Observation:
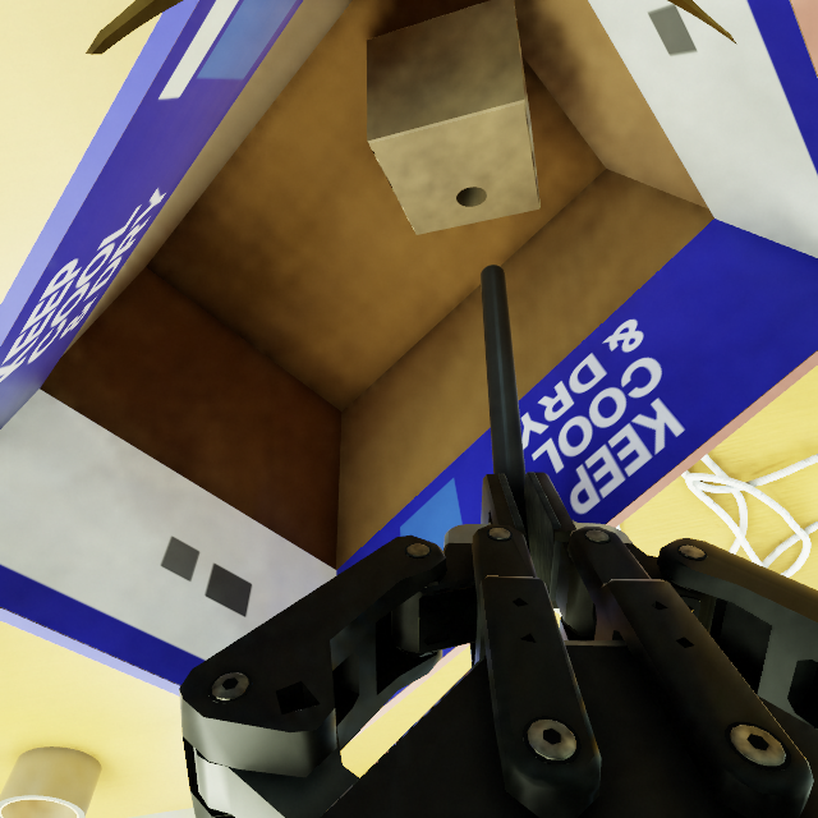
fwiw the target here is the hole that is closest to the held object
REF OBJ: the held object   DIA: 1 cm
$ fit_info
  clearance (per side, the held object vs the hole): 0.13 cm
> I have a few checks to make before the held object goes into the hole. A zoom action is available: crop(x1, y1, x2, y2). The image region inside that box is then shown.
crop(370, 150, 610, 390)
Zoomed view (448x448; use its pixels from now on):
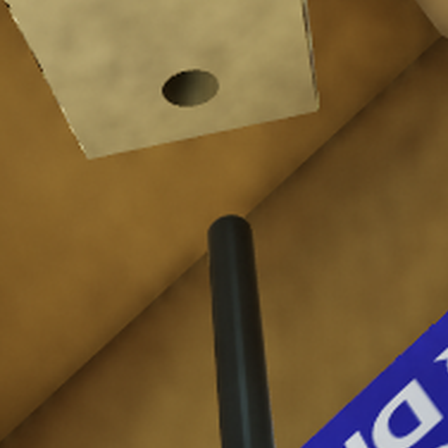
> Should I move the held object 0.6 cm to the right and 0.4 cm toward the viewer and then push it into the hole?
No. That move goes the wrong way. Tilt the held object's tail end 16 deg away from the viewer, pivoting on its leading end. Shift the held object 0.6 cm to the left and 0.4 cm toward the viewer. Then slide it straight in.
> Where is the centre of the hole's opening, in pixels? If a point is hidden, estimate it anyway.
(190, 88)
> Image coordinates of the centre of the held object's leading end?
(229, 225)
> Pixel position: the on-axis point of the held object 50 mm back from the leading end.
(244, 411)
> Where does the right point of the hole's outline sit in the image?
(219, 85)
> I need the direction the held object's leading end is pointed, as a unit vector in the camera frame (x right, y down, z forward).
[0.02, -0.84, 0.54]
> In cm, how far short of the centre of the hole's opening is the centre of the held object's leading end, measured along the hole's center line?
3.3 cm
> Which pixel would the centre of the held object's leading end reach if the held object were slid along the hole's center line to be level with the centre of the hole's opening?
(218, 96)
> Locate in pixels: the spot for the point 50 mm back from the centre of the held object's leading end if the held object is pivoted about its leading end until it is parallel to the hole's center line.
(246, 443)
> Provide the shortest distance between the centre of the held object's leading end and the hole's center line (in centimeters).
0.7 cm
